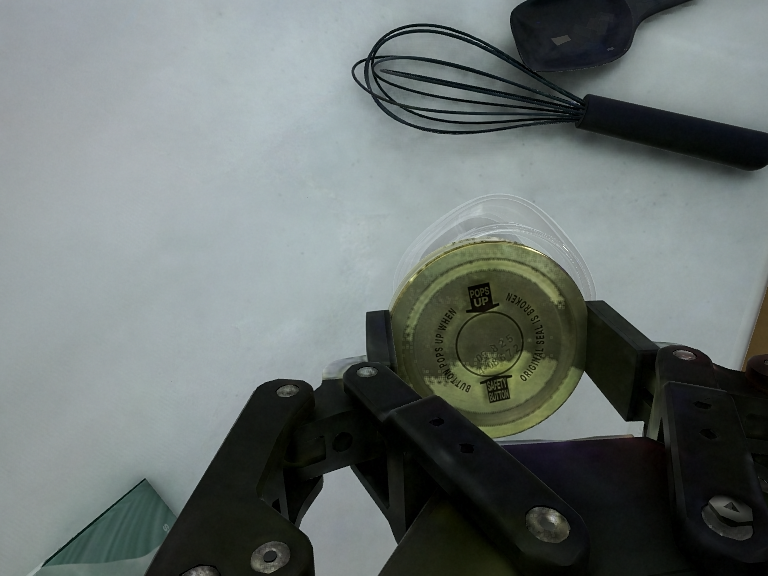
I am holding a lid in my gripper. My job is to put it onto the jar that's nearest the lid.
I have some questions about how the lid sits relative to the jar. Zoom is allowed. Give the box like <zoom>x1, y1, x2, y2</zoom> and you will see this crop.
<zoom>290, 150, 680, 540</zoom>
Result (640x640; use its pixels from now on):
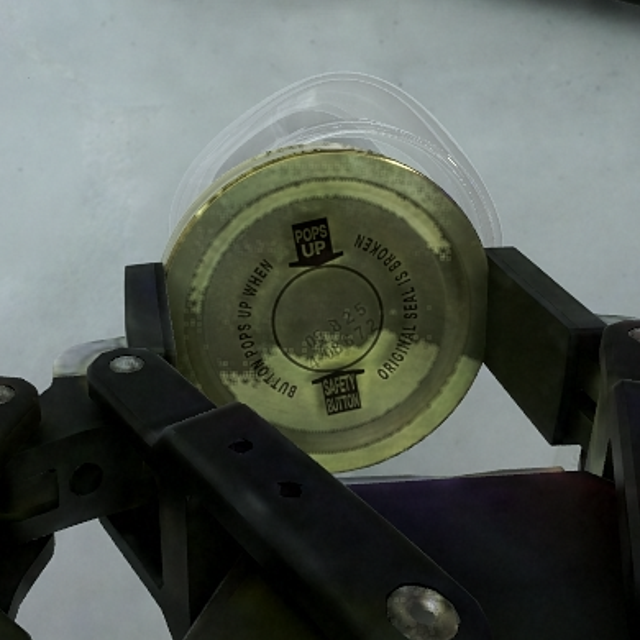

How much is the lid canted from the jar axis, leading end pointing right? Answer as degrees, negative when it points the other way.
-7

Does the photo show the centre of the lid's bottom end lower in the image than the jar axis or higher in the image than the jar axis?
Lower

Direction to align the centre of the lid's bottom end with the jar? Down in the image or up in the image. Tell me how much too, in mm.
Up, 7.0 mm

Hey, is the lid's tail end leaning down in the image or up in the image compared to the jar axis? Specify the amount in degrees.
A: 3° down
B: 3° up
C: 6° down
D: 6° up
C

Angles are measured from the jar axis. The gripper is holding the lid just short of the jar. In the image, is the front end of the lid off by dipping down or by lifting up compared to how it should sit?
up
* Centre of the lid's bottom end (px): (314, 303)
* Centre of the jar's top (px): (357, 259)
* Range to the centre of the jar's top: 18.8 cm
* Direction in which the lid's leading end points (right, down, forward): [-0.04, -0.20, 0.98]
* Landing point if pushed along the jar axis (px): (307, 290)
